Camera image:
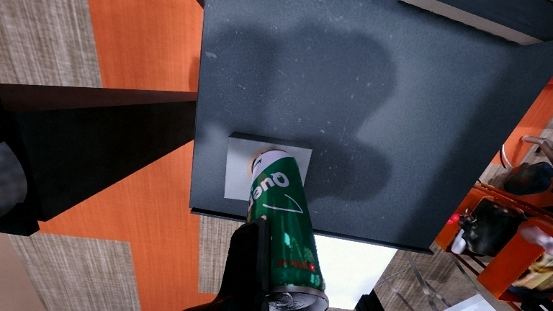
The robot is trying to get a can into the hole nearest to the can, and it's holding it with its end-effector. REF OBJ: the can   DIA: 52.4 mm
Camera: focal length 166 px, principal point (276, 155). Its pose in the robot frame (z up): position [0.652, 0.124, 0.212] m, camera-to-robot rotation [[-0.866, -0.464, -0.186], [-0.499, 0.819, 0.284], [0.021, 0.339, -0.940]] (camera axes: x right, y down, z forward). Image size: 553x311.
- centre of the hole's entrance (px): (271, 169)
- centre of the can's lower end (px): (275, 165)
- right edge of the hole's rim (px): (290, 169)
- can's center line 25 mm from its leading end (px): (276, 179)
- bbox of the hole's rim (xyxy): [251, 151, 290, 186]
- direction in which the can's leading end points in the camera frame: [-0.03, -0.55, 0.83]
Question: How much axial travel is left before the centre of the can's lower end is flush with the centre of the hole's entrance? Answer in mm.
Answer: Hard to tell from this far: probably 17 to 42 mm. A closer look would settle it.
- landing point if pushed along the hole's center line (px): (275, 155)
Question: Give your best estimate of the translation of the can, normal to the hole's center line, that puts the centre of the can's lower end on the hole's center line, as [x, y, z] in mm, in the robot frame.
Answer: [-5.3, 21.5, 0.0]
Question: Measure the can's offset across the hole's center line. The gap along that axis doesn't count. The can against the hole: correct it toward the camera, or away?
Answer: away
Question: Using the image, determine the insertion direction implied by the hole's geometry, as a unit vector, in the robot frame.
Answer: [0.00, 0.00, -1.00]
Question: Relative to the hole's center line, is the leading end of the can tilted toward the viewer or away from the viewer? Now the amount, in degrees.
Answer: 14° toward
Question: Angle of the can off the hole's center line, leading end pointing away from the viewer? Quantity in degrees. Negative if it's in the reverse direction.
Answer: -14
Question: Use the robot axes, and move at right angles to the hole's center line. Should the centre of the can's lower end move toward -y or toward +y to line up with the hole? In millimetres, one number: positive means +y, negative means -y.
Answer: 21.5
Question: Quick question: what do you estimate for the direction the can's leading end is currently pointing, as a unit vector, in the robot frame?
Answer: [0.13, -0.20, -0.97]
